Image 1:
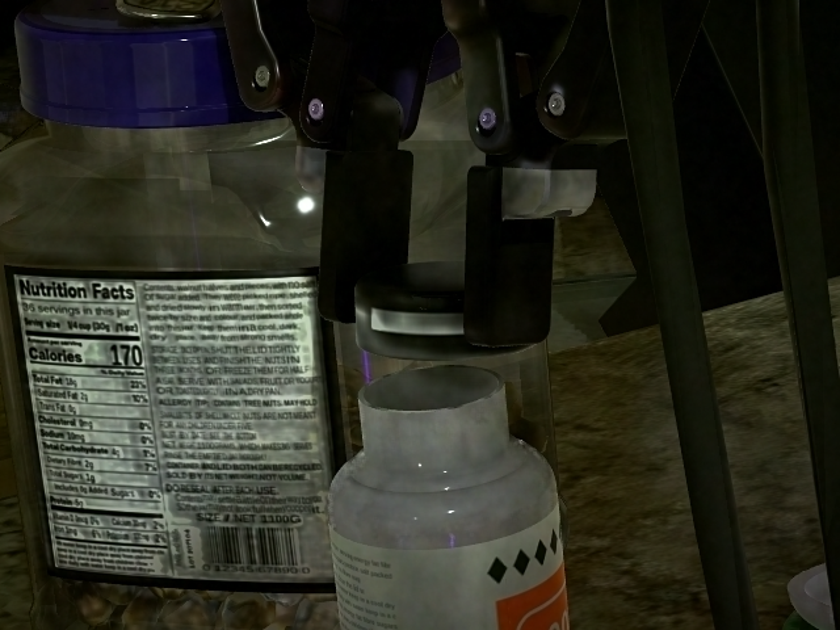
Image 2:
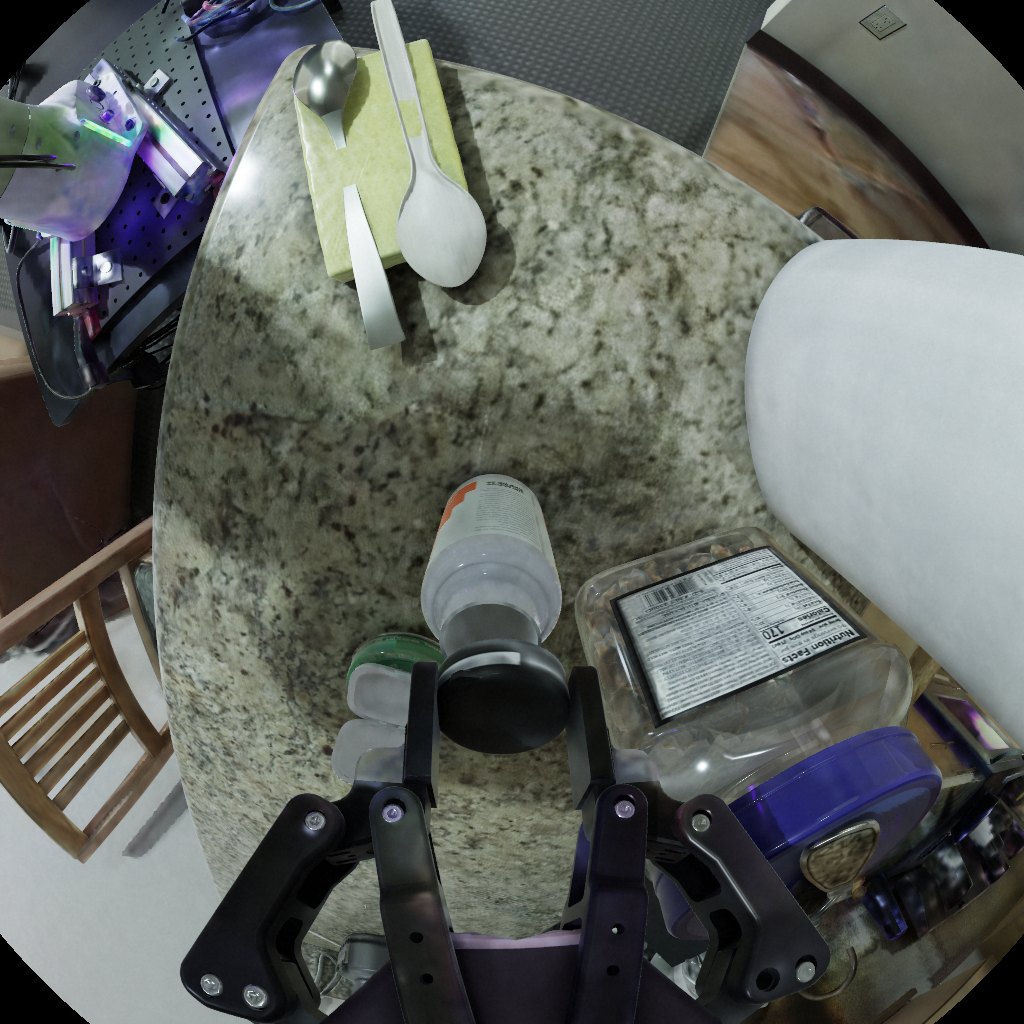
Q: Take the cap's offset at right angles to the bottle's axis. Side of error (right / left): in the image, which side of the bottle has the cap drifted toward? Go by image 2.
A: Right
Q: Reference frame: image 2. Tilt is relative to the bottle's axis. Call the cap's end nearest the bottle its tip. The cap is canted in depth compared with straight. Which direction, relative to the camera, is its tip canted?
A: Toward the camera
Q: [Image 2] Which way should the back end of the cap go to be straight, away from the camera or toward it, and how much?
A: Toward the camera, 6 degrees.
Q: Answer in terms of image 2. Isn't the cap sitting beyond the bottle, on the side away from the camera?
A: Yes
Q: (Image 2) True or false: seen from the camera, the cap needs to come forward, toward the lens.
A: True
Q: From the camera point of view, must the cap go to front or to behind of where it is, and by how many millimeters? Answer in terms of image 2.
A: To front, 11 mm
